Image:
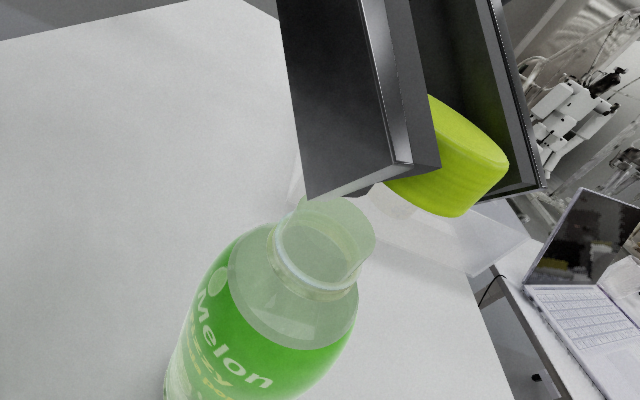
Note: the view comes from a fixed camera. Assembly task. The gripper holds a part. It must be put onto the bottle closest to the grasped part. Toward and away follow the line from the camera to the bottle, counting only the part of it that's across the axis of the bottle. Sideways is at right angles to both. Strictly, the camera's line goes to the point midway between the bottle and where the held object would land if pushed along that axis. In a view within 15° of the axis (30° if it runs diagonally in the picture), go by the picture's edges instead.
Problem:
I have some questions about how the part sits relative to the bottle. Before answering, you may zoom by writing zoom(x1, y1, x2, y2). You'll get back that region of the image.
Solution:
zoom(280, 70, 530, 320)
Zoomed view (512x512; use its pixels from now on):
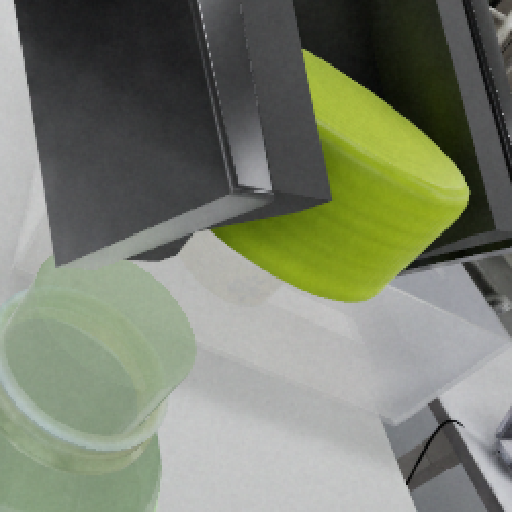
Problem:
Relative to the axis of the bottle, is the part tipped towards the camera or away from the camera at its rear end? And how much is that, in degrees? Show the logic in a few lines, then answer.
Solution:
If it were straight, the part would be seen about 69° from end-on
It's seen about 70° from end-on
Its rear end leans 70 - 69 = 1° away from the camera, so its bottom points towards the camera
So: Away, 1°
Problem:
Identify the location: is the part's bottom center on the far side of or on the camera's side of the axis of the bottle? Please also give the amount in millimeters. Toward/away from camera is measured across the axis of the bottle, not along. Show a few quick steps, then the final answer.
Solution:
Bottom at (264, 198), bottle at (118, 312)
Gap along the axis ≈ 26.7 mm
Pushed straight on, it lands at (145, 342)
Its miss has a component of 6.8 px towards the camera
Scale that way ≈ 4.45 px/mm
Offset = 6.8 / 4.45 = 1.5 mm
So: Camera's side, 1.5 mm
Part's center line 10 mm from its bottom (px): (326, 124)
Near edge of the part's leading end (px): (232, 249)
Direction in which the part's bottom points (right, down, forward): [-0.44, 0.69, 0.58]
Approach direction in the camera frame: [-0.43, 0.68, 0.59]
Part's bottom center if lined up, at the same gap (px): (227, 165)
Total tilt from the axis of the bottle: 1°
